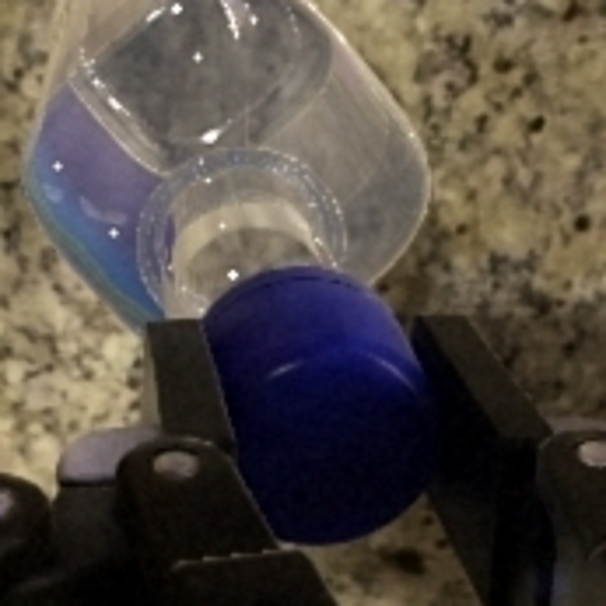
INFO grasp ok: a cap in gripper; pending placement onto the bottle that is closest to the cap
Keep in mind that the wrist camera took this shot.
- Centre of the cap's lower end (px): (294, 365)
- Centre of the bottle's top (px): (254, 300)
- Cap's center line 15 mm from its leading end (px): (315, 424)
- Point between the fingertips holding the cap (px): (299, 379)
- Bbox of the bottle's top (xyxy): [164, 216, 344, 381]
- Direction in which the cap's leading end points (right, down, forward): [-0.03, -0.34, 0.94]
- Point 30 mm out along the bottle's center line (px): (279, 404)
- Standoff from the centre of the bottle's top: 5.1 mm
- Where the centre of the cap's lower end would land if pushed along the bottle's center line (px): (289, 349)
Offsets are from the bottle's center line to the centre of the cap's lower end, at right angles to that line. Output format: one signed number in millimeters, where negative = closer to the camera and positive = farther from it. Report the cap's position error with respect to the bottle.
8.6
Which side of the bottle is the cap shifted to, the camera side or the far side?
The far side, 8.6 mm.
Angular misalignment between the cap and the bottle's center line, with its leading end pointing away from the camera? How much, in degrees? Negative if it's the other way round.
-3
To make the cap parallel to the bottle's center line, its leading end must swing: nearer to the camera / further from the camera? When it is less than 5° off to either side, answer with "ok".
ok
